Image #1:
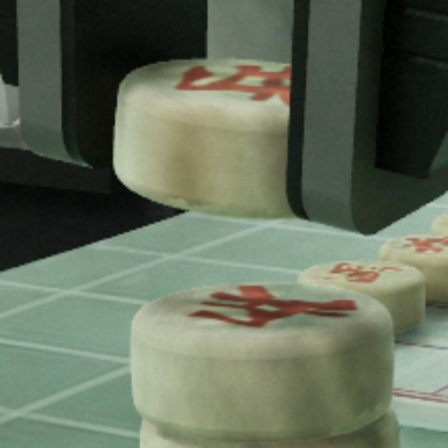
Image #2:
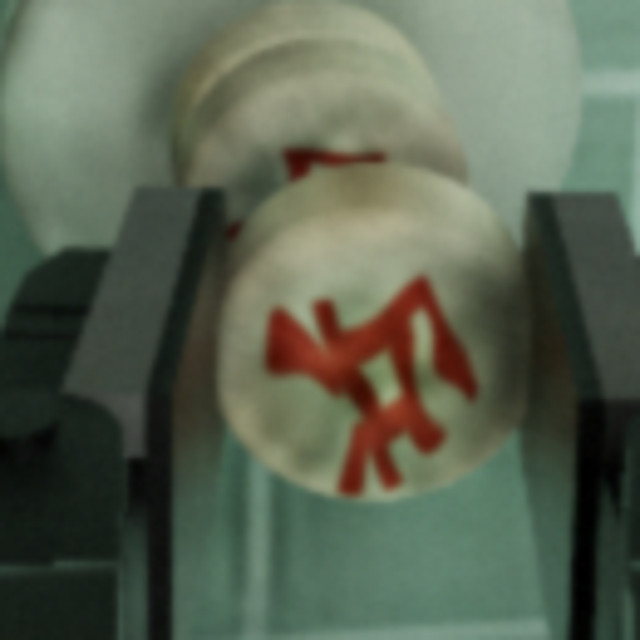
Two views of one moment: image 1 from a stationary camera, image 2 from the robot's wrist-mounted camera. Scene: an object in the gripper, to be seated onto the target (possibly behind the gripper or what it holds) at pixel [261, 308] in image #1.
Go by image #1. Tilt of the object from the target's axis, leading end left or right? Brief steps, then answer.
Leading end at [243, 187]
10 mm back along its center line: [252, 84]
If it were straight, that would be at [241, 82]
The difference has a component of 10.7 px right
At about 10.63 px/mm, that's 10.7 / 10.63 = 1.0 mm
Its rear end leans asin(1.0 / 10) = 6° that way, so its leading end points left
Final answer: Left
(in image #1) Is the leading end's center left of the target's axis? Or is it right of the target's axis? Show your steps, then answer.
Leading end at [243, 187], target at [261, 308]
Gap along the axis ≈ 11.3 mm
Pushed straight on, it lands at [245, 302]
Its miss has a component of 15.1 px left
Scale that way ≈ 10.42 px/mm
Offset = 15.1 / 10.42 = 1.4 mm
Final answer: Left
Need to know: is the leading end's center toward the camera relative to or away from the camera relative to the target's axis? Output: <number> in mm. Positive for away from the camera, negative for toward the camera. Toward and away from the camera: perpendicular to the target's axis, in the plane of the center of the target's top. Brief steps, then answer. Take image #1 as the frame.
Image #1: leading end at [243, 187], target at [261, 308]
Image #2: leading end at [374, 297], target at [327, 214]
Let g be the gap along the axis, d the offset away from image #1's camera, and s the offset to the right in image #1
s ≈ -1.4 mm
In image #1 it looks 11.6 mm out along the axis: 0.97 g + 0.24 d = 11.6
In image #2 it looks 7.1 mm out along the axis: 0.47 g + 0.81 d + 0.33 s = 7.1
Solving: g = 11.3 mm, d = 2.8 mm
Final answer: 2.8
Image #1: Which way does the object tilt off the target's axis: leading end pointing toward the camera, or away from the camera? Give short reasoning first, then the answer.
If it were straight, the object would be seen about 79° from end-on
It's seen about 75° from end-on
Its rear end leans 79 - 75 = 4° toward the camera, so its leading end points away from the camera
Final answer: Away
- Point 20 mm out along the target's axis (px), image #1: [257, 100]
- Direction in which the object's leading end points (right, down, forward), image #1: [-0.07, 0.94, 0.32]
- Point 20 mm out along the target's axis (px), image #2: [352, 341]
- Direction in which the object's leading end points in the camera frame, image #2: [-0.03, -0.30, 0.95]
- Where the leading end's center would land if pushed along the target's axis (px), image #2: [359, 229]
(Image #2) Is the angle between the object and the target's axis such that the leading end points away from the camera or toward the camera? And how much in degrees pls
Away, 1°
